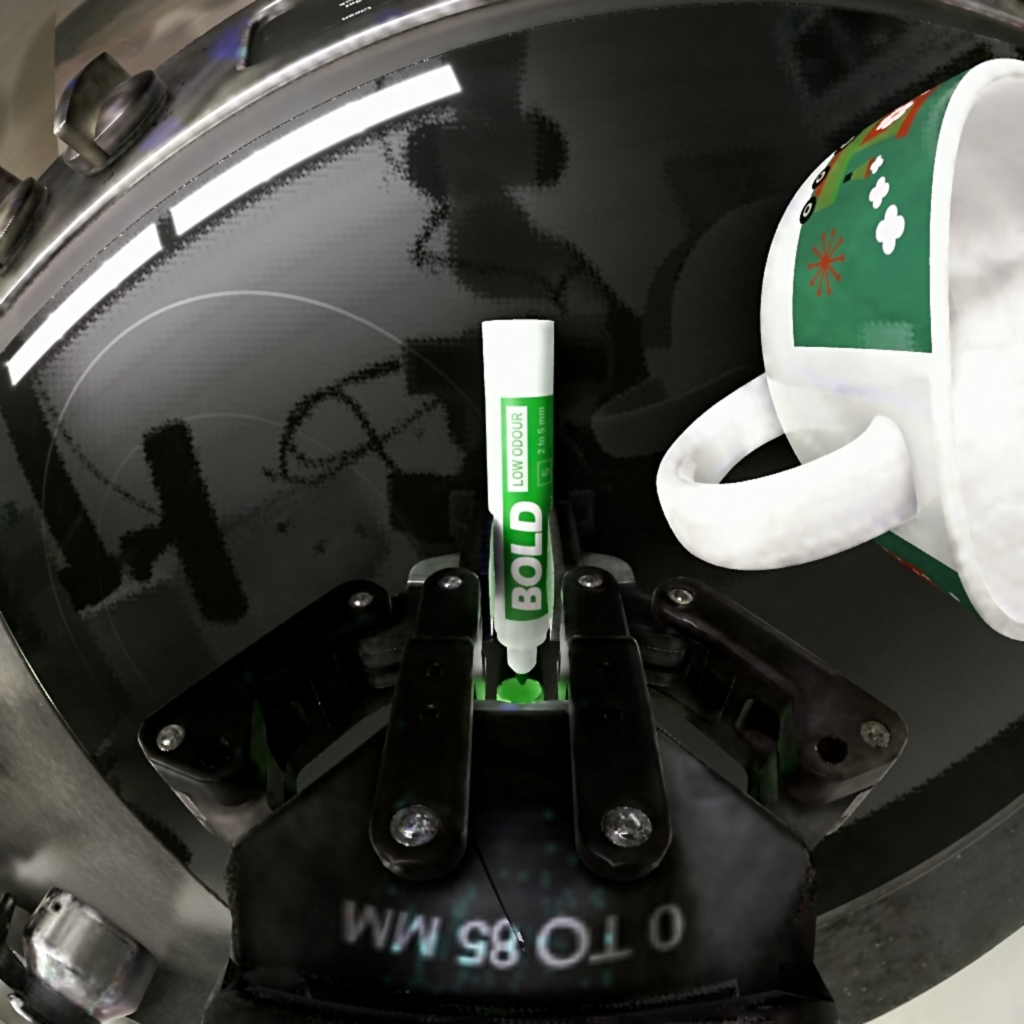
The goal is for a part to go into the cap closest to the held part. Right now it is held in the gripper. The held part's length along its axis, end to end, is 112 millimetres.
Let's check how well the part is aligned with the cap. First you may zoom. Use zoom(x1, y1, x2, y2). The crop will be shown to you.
zoom(460, 580, 590, 710)
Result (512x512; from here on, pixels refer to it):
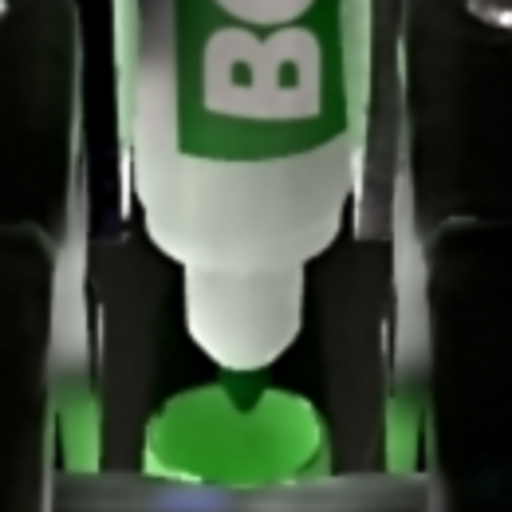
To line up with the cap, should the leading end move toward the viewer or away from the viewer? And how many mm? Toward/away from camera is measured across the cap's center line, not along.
2.6 mm toward
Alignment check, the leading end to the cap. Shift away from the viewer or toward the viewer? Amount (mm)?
2.6 mm toward
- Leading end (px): (244,407)
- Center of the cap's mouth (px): (237,433)
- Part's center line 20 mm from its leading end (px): (243,211)
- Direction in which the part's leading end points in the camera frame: [0.02, 0.94, 0.33]
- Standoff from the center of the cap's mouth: 0.8 mm
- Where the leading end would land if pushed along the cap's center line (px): (244,414)
